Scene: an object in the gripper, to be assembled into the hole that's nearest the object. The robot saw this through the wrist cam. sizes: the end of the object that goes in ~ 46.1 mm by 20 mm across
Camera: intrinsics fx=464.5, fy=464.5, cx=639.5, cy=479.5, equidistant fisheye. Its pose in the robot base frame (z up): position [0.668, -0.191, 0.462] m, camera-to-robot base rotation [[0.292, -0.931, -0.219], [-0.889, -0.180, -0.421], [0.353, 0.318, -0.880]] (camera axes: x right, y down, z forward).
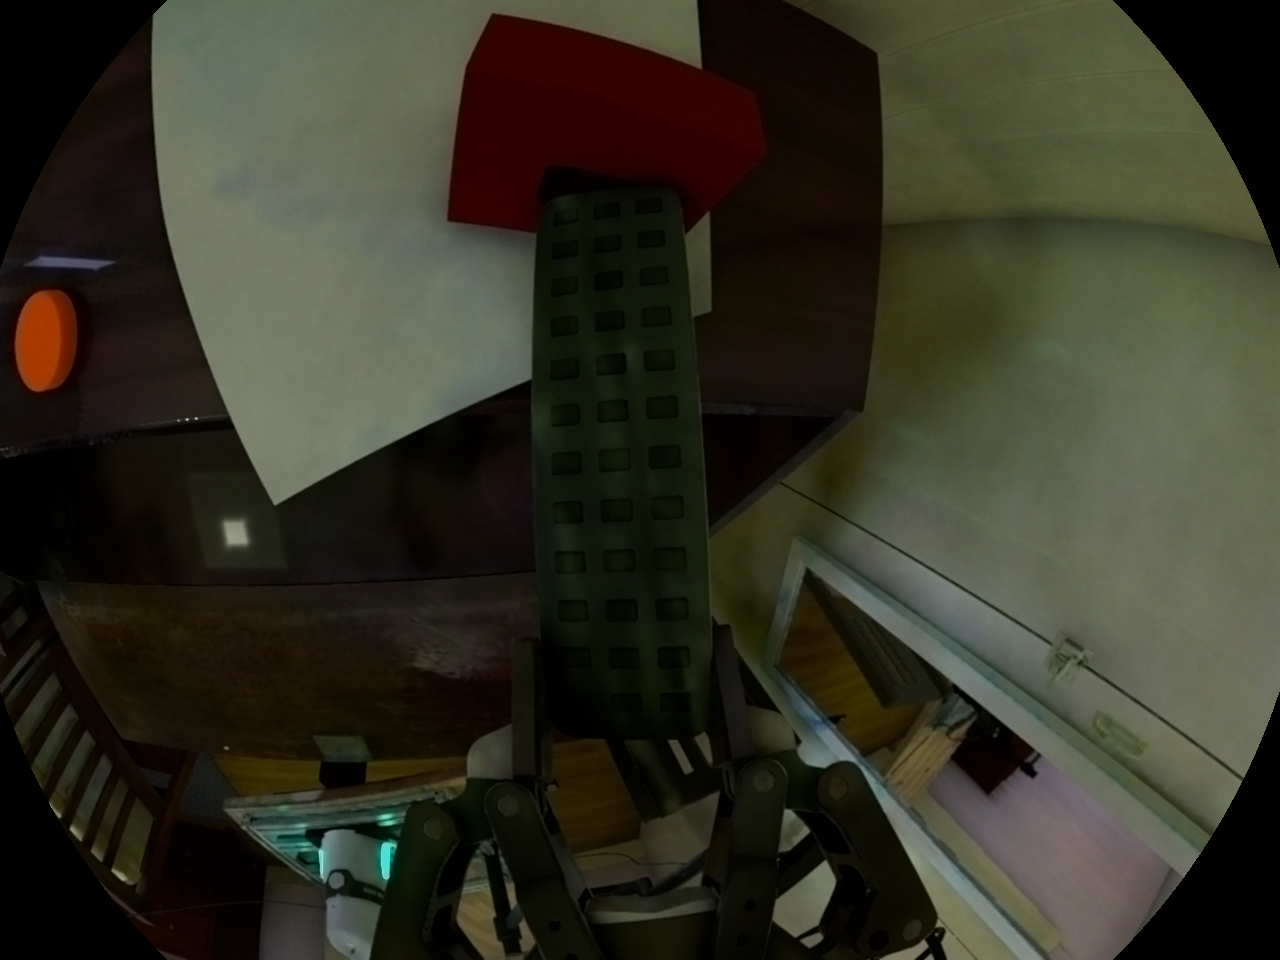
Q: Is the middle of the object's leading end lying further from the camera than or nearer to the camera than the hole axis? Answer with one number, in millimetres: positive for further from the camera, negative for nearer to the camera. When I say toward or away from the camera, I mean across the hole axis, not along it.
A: -0.4
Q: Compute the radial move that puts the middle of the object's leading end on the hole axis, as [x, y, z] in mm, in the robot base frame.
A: [-0.2, 0.2, -0.4]
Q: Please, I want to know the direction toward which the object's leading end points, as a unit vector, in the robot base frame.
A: [0.90, 0.18, -0.41]
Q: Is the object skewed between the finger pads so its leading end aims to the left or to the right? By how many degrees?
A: 1 degree right
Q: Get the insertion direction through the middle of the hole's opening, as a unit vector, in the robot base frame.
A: [0.91, 0.12, -0.40]
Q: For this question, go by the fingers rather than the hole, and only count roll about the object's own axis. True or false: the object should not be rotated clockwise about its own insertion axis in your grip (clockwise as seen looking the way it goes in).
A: False
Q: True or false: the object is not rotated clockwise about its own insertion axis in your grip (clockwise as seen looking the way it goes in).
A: True
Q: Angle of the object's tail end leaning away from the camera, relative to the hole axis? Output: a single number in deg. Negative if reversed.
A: 0
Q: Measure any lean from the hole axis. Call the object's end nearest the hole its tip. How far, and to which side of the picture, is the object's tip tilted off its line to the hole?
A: 4° to the left
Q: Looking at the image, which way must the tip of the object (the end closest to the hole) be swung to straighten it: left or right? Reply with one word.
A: right
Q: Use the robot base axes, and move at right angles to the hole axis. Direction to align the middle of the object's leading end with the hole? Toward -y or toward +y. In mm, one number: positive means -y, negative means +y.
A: -0.2
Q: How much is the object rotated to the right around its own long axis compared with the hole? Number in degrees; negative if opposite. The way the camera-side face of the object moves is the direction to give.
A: -30
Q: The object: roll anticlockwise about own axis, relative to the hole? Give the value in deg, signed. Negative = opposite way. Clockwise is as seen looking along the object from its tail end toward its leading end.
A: 30
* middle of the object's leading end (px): (611, 203)
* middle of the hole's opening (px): (610, 198)
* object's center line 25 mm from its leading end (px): (612, 263)
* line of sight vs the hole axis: 50 degrees
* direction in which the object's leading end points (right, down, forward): [-0.04, -1.00, 0.08]
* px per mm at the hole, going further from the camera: 1.8
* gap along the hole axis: 2.4 mm
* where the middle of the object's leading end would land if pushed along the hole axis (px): (611, 198)
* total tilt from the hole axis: 4 degrees
